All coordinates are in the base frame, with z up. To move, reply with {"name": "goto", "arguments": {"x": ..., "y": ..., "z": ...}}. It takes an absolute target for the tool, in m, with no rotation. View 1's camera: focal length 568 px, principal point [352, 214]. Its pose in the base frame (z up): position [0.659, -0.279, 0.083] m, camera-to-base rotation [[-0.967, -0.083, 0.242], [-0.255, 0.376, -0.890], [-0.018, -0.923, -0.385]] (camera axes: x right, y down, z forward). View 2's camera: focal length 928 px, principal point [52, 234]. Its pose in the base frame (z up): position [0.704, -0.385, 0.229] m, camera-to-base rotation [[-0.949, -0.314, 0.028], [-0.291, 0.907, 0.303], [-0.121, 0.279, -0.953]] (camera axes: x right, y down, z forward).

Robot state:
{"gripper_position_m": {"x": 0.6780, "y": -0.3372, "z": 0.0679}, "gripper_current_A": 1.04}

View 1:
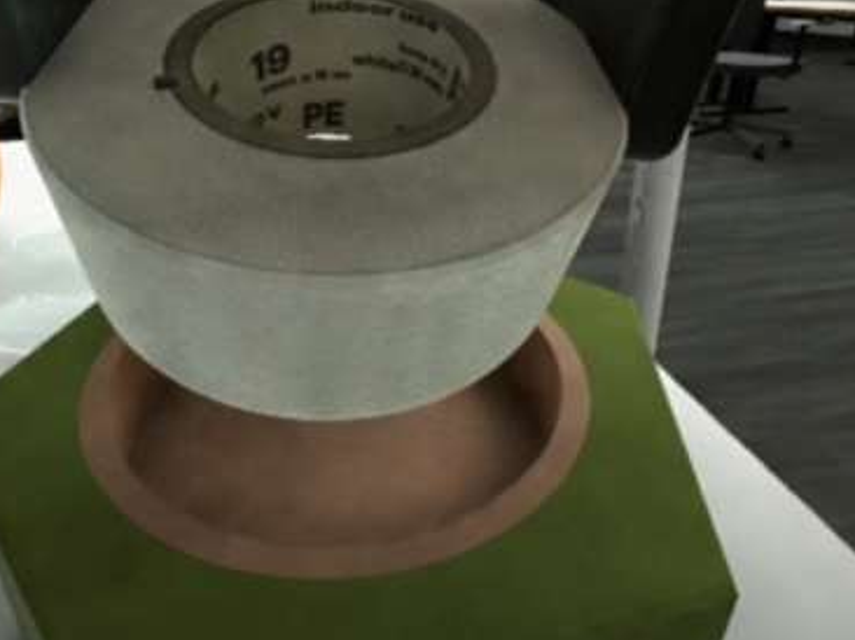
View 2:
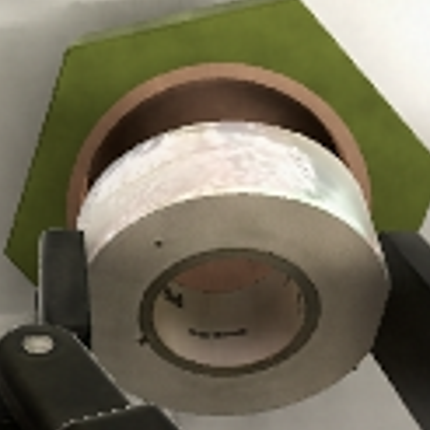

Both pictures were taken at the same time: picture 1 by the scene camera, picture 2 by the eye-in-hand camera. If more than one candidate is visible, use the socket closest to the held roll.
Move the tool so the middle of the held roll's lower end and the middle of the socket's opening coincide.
{"name": "goto", "arguments": {"x": 0.6776, "y": -0.3371, "z": 0.0470}}

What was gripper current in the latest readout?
1.04 A

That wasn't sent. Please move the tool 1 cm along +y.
{"name": "goto", "arguments": {"x": 0.6780, "y": -0.3272, "z": 0.0679}}
